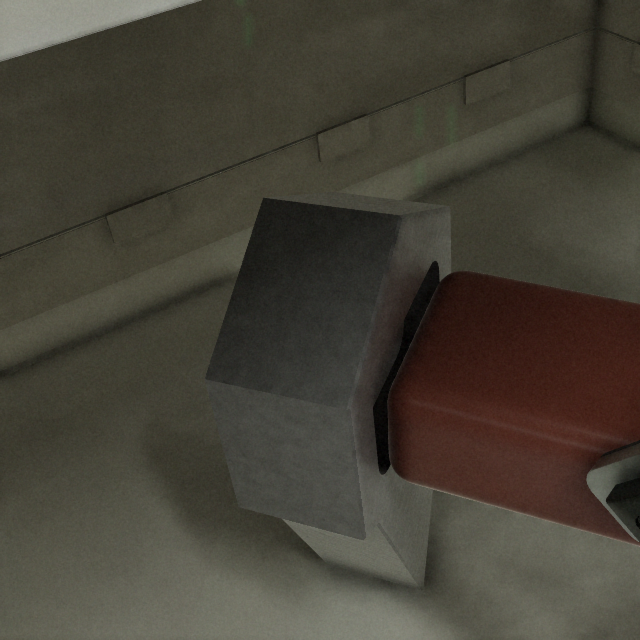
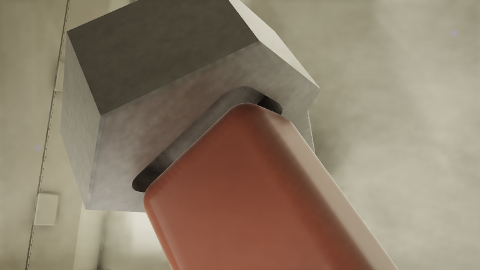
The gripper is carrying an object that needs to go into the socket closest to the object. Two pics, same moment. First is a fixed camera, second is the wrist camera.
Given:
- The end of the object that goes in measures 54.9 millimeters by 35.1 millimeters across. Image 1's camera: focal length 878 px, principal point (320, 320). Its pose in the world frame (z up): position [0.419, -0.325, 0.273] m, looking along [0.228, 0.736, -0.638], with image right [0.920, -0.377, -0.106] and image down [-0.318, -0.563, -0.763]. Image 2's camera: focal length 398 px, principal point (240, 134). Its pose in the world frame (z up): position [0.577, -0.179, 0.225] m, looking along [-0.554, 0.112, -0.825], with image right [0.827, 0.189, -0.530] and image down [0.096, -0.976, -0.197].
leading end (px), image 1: (413, 367)
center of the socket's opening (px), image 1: (410, 364)
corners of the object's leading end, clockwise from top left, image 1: (439, 270), (437, 345), (384, 469), (382, 394)
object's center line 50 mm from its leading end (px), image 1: (608, 412)
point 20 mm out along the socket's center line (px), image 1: (485, 378)
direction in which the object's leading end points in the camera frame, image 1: [-0.93, -0.20, 0.32]
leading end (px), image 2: (210, 150)
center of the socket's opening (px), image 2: (209, 148)
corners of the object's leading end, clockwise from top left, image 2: (140, 189), (236, 96), (277, 114), (191, 191)
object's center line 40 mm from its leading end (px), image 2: (268, 249)
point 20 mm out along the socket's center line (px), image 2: (235, 194)
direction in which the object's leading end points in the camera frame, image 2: [-0.49, -0.76, 0.43]
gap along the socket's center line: 1 mm
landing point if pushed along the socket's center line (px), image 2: (209, 148)
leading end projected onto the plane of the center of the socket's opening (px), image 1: (410, 366)

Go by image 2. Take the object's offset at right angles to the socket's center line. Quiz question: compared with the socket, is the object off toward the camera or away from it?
Away from it

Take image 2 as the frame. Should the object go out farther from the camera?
No

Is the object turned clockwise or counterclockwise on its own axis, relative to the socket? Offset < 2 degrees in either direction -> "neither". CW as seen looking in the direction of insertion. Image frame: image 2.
neither

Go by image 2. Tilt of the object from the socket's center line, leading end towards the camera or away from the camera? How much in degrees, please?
towards, 3 degrees

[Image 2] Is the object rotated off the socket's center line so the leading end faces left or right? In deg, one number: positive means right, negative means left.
-1
